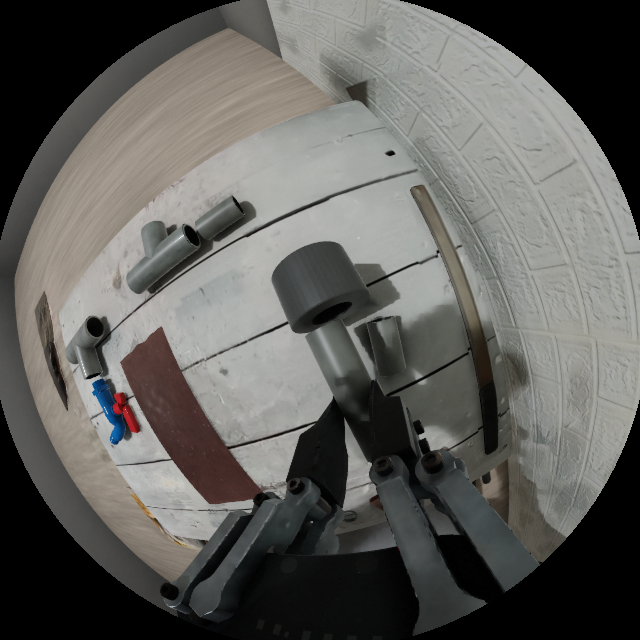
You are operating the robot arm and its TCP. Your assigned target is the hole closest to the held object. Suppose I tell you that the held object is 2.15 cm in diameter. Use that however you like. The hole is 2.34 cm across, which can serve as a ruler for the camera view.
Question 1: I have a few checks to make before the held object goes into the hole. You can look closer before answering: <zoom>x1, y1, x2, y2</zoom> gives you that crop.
<zoom>230, 240, 450, 460</zoom>
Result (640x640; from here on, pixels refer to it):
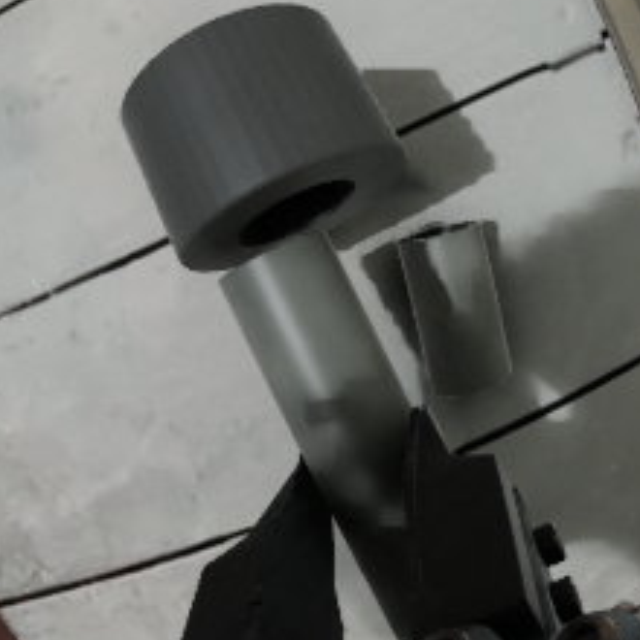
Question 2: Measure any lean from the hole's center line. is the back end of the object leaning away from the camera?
yes
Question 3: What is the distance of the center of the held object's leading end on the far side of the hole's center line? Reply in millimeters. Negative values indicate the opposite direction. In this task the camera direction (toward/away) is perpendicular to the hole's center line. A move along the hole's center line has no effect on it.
3.2
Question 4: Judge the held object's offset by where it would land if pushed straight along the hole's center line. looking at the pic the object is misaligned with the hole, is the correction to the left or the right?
to the right
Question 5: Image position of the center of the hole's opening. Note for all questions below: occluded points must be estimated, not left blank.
(296, 214)
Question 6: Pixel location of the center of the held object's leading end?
(271, 256)
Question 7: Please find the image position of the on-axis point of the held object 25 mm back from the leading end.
(332, 380)
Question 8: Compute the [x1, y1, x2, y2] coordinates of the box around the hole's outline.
[236, 179, 355, 246]
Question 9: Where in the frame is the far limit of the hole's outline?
(302, 230)
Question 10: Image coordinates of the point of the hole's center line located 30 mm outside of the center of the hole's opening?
(372, 368)
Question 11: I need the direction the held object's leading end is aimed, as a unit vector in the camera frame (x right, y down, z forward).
[-0.44, -0.89, 0.15]
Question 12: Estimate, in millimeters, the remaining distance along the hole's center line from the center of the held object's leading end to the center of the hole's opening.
4.0 mm
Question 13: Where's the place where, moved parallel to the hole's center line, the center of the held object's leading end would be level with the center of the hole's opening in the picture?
(262, 236)
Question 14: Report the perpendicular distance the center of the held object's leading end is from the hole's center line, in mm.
8.0
